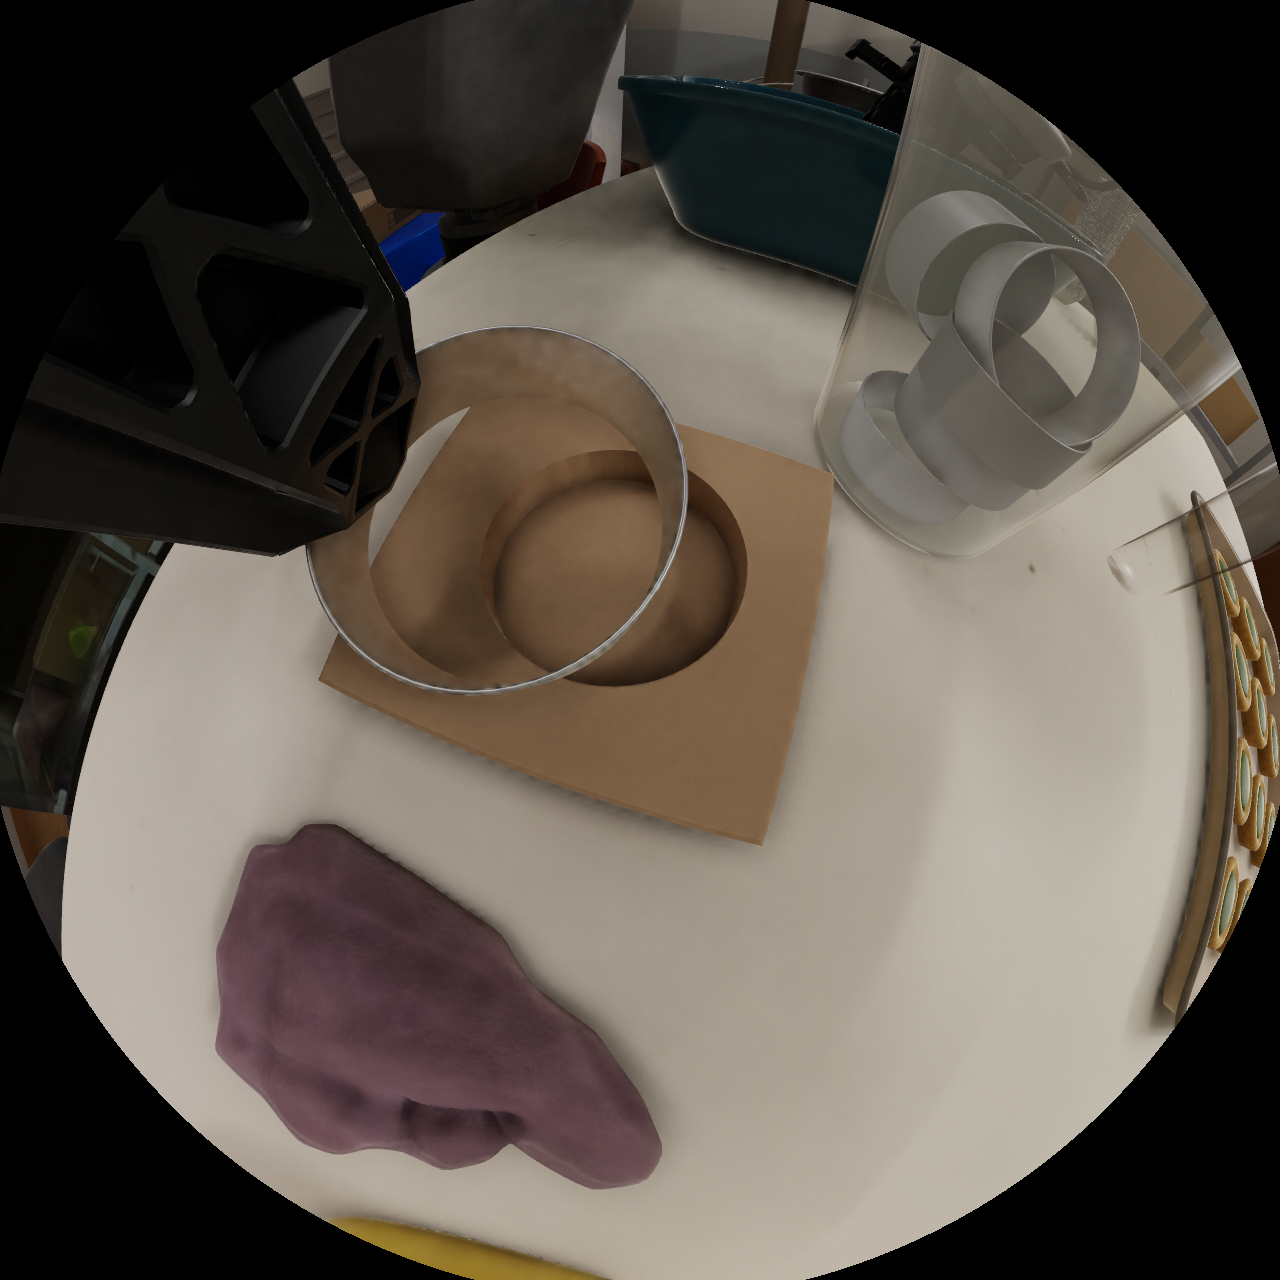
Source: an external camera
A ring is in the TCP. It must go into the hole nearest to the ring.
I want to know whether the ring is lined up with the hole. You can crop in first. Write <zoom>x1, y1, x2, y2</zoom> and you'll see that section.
<zoom>150, 200, 820, 870</zoom>
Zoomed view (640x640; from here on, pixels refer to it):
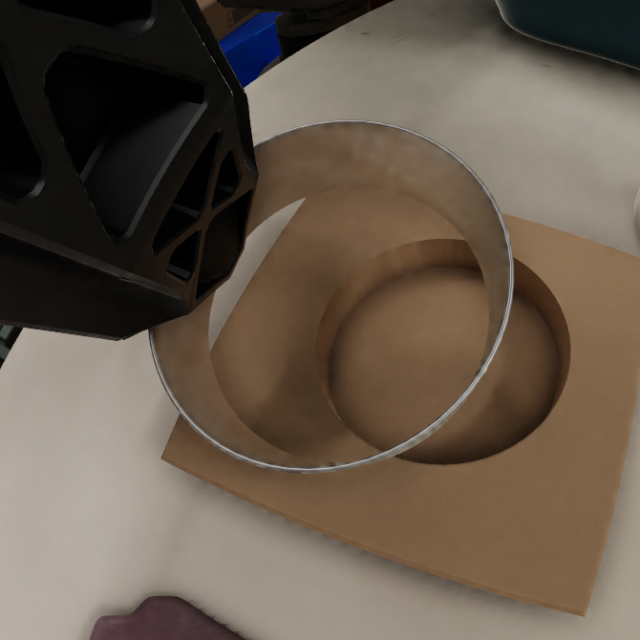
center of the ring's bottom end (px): (340, 312)
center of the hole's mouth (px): (442, 336)
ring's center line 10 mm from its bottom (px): (326, 289)
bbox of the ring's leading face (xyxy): [205, 185, 492, 466]
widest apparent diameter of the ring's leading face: 295 px
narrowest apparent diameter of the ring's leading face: 272 px
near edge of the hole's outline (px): (474, 461)
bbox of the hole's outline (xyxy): [316, 238, 570, 464]
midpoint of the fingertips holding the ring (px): (216, 256)
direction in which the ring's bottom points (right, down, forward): [-0.09, 0.06, 0.99]
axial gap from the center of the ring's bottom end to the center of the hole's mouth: 17.3 mm
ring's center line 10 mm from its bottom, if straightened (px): (325, 273)
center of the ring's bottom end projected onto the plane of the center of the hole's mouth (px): (360, 360)
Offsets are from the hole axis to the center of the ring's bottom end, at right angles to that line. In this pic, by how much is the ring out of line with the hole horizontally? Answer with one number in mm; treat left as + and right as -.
+16.4 mm
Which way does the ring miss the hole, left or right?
left
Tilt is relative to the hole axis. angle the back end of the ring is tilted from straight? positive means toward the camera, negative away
+15°
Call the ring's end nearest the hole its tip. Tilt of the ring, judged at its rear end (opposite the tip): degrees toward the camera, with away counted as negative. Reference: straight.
15°
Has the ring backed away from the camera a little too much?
No
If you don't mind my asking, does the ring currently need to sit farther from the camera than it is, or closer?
farther
